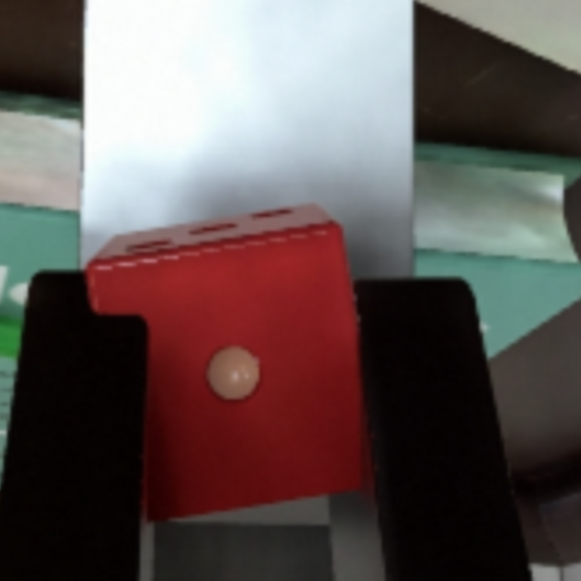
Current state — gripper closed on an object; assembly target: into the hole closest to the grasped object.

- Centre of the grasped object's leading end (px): (231, 326)
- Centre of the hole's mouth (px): (243, 412)
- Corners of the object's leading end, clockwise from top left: (108, 235), (320, 201), (356, 418), (141, 452)
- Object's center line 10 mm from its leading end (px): (232, 356)
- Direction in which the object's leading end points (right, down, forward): [0.01, 0.08, 1.00]
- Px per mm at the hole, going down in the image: 13.8
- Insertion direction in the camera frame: [0.01, 0.09, 1.00]
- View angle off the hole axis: 14°
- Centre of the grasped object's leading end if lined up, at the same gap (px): (245, 441)
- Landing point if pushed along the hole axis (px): (231, 307)
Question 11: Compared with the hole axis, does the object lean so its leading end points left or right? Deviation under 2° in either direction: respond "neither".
neither
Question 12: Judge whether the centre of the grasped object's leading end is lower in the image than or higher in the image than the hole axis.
Higher
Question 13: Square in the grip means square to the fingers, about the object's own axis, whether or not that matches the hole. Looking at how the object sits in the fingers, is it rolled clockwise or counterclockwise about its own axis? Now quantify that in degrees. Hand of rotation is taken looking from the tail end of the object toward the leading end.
Counterclockwise, 9°
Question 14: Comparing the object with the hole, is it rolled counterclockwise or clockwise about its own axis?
Counterclockwise
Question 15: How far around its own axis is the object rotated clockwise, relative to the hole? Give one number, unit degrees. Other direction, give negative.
-10
